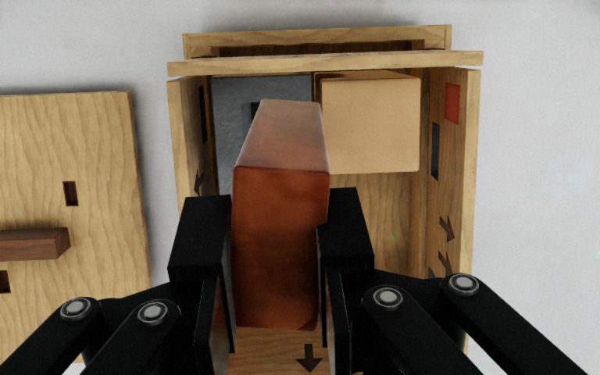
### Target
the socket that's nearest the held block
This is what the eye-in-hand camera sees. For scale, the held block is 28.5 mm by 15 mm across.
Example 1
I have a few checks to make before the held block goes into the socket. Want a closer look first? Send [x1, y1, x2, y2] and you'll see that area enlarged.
[180, 30, 450, 300]
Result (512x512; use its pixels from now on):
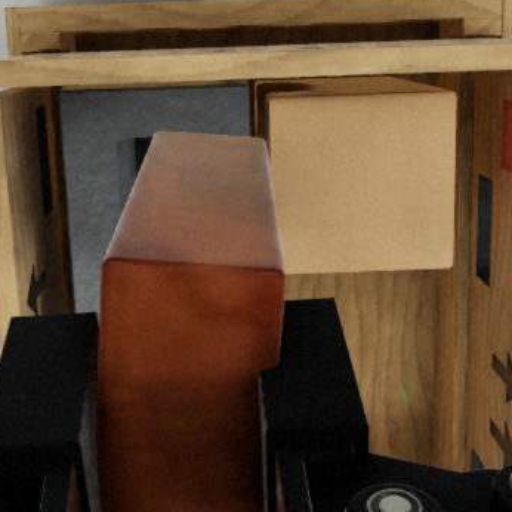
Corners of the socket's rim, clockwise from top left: [116, 138], [217, 134], [223, 314], [127, 317]
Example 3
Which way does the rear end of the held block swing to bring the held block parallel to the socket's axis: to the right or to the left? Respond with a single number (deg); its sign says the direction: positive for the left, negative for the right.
-1.1
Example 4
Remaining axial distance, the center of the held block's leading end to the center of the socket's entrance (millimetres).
Hard to tell when looking along the axis: about 16 to 34 mm. A side view would help.
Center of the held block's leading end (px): [204, 235]
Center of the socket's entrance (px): [171, 228]
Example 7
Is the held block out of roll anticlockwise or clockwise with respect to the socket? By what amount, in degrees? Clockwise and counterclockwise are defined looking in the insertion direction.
5.9° clockwise
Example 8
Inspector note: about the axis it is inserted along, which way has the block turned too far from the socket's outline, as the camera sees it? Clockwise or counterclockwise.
clockwise
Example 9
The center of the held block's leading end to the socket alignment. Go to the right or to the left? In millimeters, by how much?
6 mm left
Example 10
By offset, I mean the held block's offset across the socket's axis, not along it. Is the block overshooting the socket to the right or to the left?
right
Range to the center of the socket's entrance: 16.8 cm
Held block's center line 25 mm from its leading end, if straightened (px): [201, 277]
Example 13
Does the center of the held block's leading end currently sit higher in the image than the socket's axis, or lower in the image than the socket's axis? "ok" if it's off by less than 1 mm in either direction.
Higher
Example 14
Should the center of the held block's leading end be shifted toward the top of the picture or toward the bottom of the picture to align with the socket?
Down
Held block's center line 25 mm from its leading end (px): [197, 295]
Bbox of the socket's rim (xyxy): [116, 134, 223, 317]
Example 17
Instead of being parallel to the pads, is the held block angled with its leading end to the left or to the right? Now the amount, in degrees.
2.4° right
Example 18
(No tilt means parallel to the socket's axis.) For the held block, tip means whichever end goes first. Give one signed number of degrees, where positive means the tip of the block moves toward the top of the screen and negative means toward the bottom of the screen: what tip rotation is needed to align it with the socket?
-4.9
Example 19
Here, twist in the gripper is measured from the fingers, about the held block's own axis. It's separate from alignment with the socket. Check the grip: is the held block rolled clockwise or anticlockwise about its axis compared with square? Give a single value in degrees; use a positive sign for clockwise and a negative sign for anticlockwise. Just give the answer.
6.9
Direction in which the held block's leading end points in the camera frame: [0.01, -0.33, 0.94]
